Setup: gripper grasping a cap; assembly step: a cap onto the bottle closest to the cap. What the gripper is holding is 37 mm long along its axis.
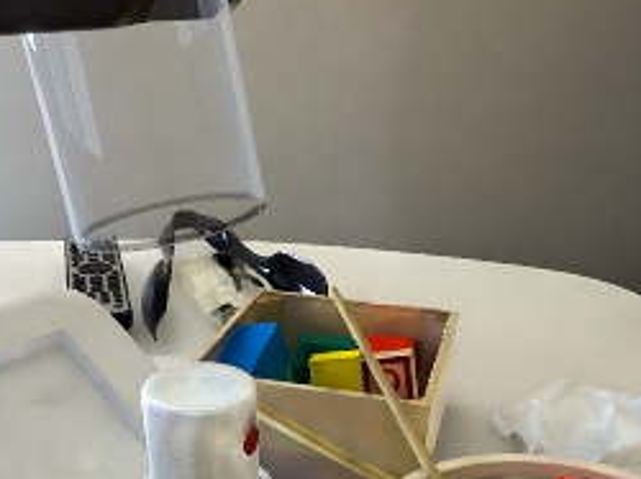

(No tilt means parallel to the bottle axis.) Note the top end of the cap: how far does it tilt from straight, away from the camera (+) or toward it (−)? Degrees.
3.4°

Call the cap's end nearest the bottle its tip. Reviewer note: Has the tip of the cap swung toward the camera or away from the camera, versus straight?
The tip has swung 3.4° toward the camera.

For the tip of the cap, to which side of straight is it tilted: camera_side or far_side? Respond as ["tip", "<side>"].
["tip", "camera_side"]

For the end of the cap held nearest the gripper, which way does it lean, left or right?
left

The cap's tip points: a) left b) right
b

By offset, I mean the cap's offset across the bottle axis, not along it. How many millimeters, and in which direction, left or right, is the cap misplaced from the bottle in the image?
2 mm, left

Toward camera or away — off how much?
3 mm toward the camera.
